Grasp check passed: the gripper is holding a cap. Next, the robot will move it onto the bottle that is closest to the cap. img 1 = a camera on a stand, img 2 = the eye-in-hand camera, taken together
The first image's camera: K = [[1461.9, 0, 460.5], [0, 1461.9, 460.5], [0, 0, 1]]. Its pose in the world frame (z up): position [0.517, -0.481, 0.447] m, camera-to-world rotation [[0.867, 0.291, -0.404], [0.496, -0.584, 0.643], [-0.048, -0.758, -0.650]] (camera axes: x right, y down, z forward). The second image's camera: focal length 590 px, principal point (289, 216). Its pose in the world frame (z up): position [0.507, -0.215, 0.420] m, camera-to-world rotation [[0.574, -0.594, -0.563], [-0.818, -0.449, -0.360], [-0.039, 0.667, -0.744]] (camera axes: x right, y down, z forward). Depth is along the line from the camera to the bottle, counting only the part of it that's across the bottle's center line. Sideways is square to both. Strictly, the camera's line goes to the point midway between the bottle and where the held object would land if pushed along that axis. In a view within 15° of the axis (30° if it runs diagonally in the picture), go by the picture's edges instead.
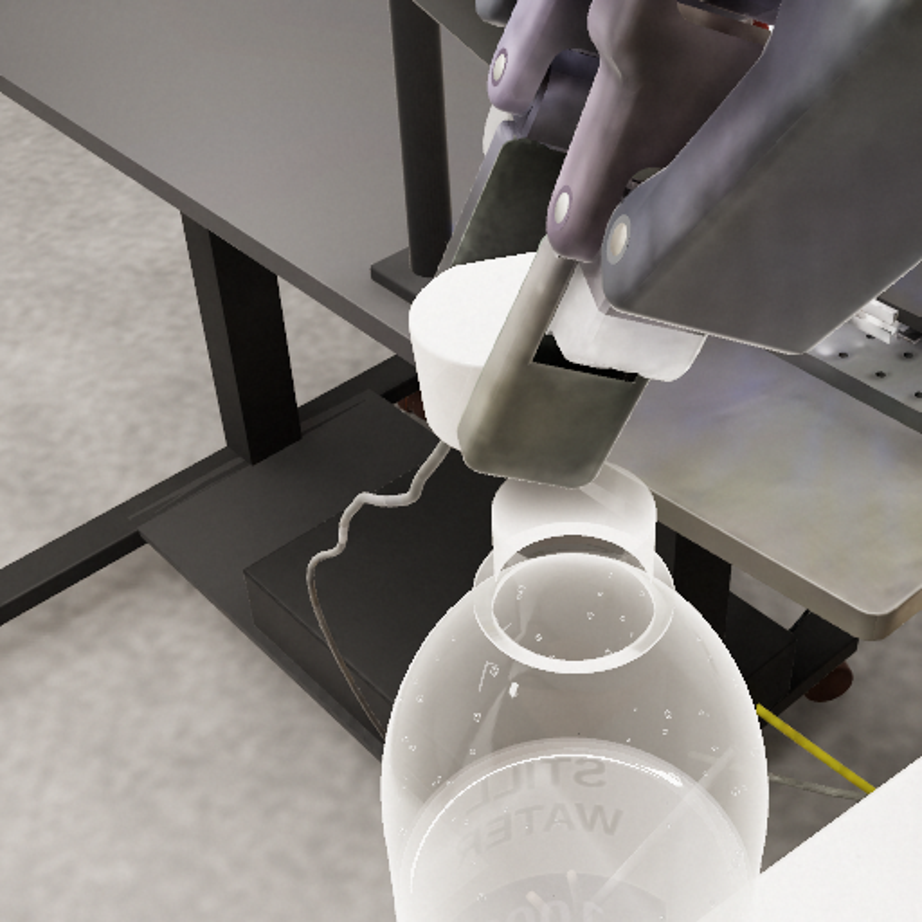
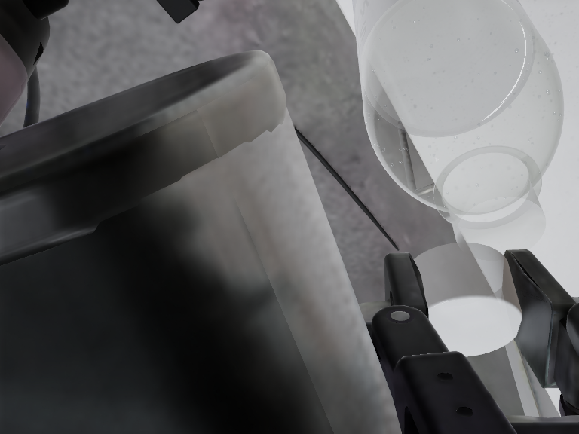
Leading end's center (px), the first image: (517, 396)
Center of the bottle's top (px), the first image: (573, 588)
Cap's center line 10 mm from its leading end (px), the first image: (510, 346)
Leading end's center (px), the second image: (455, 276)
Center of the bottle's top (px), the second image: (487, 192)
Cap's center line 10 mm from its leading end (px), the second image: (461, 305)
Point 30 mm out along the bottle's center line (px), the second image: (510, 261)
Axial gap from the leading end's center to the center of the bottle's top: 30 mm
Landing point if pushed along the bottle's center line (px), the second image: (439, 207)
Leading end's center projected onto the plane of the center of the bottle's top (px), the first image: (521, 534)
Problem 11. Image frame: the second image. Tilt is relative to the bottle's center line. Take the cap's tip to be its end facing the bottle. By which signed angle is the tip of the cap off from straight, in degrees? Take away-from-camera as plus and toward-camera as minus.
-4°
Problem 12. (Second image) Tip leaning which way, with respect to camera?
Toward the camera.
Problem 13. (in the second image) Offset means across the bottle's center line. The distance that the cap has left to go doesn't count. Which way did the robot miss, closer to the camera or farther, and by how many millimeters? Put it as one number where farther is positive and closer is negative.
+1 mm
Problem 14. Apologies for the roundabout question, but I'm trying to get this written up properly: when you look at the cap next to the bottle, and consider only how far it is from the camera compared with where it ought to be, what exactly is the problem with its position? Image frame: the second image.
It's too far from the camera
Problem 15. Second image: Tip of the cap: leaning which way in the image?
Right
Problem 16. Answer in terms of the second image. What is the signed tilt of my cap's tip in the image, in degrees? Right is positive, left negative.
2°
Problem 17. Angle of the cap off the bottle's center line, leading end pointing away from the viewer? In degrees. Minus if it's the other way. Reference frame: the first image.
1
